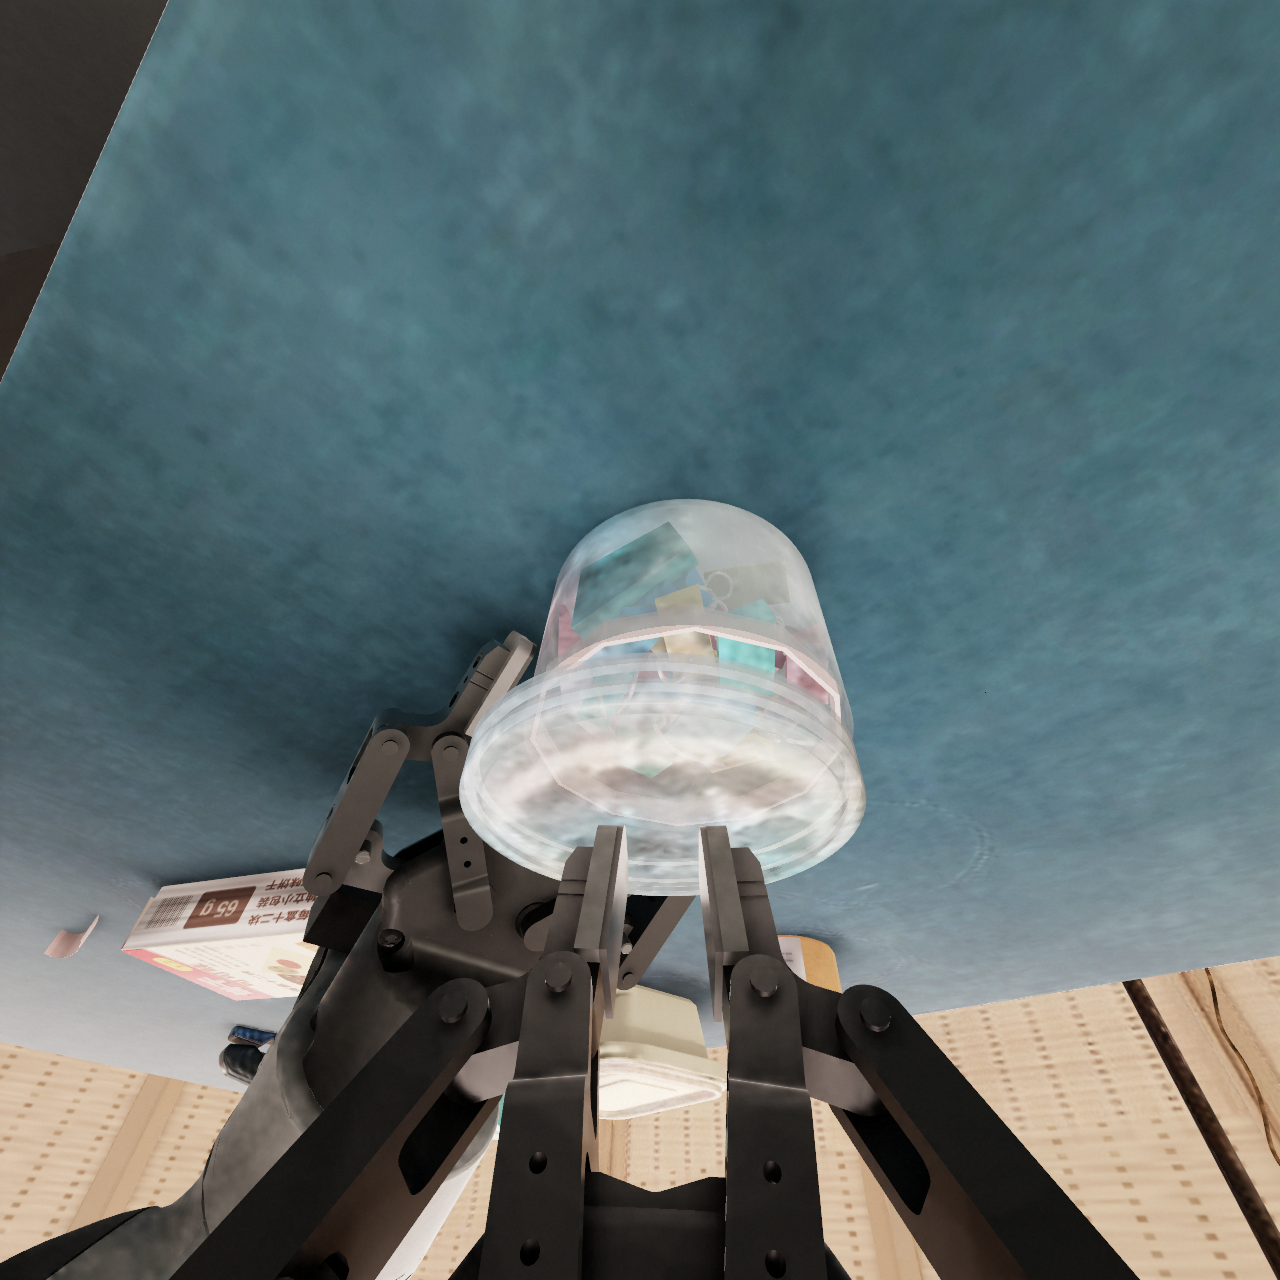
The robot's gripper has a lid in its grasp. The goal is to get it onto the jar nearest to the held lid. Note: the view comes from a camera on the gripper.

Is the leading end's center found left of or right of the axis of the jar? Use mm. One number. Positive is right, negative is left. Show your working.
Leading end at (660,779), jar at (687,743)
Gap along the axis ≈ 17.9 mm
Pushed straight on, it lands at (661,727)
Its miss has a component of 26.5 px left
Scale that way ≈ 3.38 px/mm
Offset = 26.5 / 3.38 = 7.8 mm
Final answer: -7.8

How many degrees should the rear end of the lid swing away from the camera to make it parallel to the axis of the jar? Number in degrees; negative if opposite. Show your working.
If it were straight, the lid would be seen about 56° from end-on
It's seen about 60° from end-on
Its rear end leans 60 - 56 = 4° away from the camera, so its leading end points towards the camera
Final answer: -4

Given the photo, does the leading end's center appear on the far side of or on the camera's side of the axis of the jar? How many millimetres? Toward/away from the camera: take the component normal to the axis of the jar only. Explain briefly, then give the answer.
Leading end at (660,779), jar at (687,743)
Gap along the axis ≈ 17.9 mm
Pushed straight on, it lands at (661,727)
Its miss has a component of 15.6 px towards the camera
Scale that way ≈ 2.13 px/mm
Offset = 15.6 / 2.13 = 7.3 mm
Final answer: Camera's side, 7.3 mm
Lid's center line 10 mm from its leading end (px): (659,813)
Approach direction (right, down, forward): [0.04, -0.67, 0.74]
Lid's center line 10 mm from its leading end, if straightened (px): (659,812)
